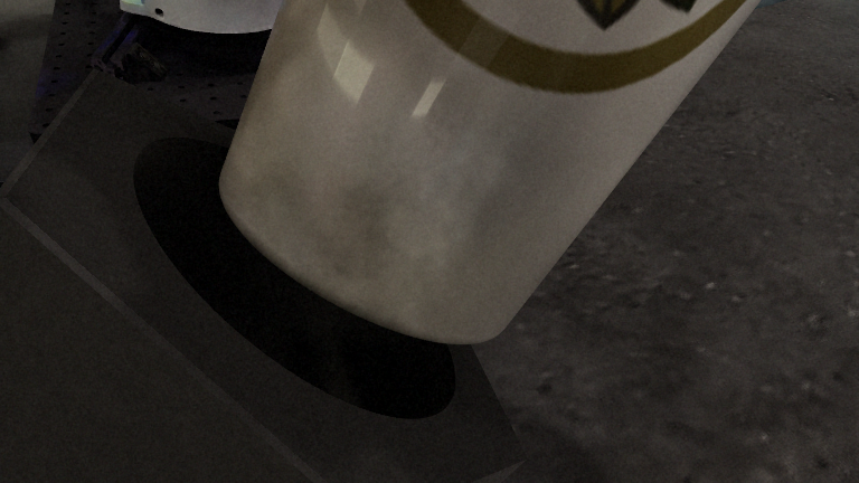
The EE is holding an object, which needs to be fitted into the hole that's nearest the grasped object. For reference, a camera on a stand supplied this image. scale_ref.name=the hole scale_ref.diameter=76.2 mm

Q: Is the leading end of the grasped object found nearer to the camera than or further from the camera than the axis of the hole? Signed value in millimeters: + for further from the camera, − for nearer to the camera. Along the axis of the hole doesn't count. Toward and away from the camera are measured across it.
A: +6.6
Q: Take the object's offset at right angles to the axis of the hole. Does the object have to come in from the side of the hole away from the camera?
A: Yes
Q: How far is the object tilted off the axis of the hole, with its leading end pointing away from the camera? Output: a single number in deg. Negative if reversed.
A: +2
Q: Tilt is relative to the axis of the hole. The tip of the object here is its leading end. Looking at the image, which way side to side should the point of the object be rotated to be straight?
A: Left
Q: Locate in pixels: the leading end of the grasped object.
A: (366, 252)
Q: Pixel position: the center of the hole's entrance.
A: (316, 265)
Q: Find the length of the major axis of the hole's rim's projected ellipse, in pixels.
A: 397 px
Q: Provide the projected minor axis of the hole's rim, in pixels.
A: 155 px
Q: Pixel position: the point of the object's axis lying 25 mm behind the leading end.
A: (423, 149)
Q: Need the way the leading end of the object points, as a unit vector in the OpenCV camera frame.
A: [-0.49, 0.83, 0.26]
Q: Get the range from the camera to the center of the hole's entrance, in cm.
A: 12.3 cm
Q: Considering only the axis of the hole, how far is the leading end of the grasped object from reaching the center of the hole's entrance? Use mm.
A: 6.9 mm
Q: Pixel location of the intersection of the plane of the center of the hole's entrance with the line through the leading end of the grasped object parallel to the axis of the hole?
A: (345, 275)
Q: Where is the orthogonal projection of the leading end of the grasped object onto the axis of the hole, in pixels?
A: (337, 240)
